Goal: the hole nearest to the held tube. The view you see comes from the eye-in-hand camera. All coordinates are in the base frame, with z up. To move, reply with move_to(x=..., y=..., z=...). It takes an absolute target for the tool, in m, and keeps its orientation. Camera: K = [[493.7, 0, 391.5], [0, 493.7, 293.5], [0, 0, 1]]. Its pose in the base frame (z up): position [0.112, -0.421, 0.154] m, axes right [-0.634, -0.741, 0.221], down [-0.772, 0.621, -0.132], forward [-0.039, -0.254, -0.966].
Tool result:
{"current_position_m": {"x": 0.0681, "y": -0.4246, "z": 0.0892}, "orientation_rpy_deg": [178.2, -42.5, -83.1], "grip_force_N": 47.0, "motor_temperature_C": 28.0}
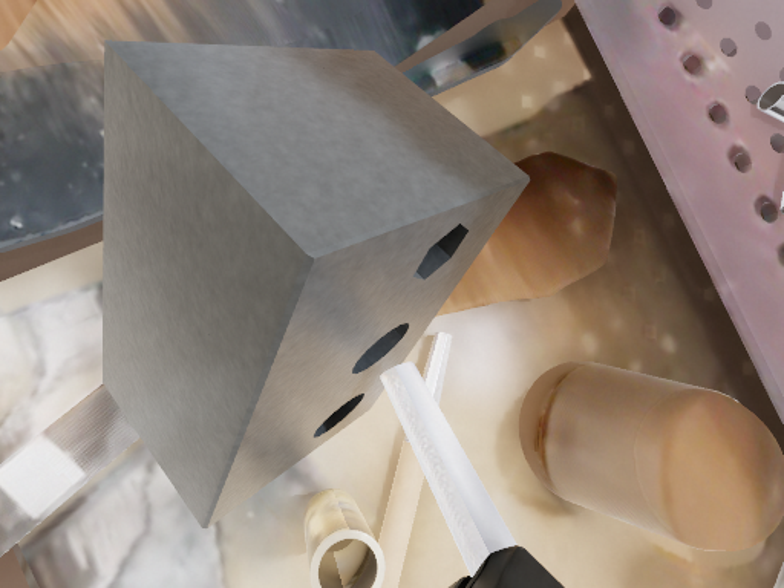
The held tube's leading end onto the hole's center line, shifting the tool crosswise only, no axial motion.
move_to(x=0.0688, y=-0.4248, z=0.0912)
